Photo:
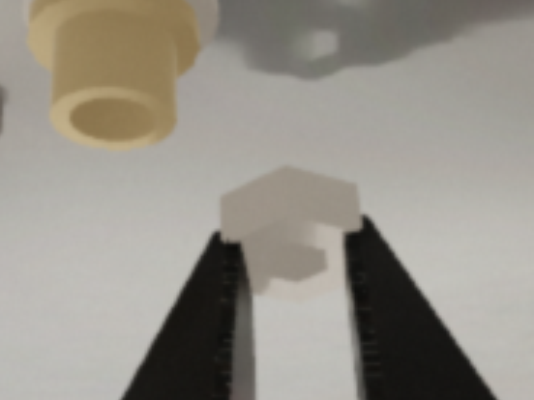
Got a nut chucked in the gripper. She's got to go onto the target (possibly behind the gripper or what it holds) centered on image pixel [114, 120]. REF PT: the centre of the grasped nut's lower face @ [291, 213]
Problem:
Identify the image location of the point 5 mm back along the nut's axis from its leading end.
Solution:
[295, 263]

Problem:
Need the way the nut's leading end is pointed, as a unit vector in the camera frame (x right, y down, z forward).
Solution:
[-0.07, -0.84, 0.54]

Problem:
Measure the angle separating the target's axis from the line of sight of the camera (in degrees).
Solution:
59.8 degrees

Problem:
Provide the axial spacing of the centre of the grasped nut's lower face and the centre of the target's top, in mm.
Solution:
6 mm

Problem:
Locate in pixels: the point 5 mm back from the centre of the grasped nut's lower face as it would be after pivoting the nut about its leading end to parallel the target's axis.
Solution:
[294, 268]

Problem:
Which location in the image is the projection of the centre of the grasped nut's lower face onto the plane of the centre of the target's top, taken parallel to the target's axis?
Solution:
[287, 149]

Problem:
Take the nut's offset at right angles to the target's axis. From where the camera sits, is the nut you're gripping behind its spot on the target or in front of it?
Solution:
Behind

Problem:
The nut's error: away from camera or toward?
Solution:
Away from the camera.

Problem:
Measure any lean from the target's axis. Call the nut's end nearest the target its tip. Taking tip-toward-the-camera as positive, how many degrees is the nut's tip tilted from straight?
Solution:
-12.2 degrees

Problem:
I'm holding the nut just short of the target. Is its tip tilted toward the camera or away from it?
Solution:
Away from the camera.

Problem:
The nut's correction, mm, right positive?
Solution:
-14 mm

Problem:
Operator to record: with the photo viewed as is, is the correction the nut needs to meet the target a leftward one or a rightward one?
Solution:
Leftward
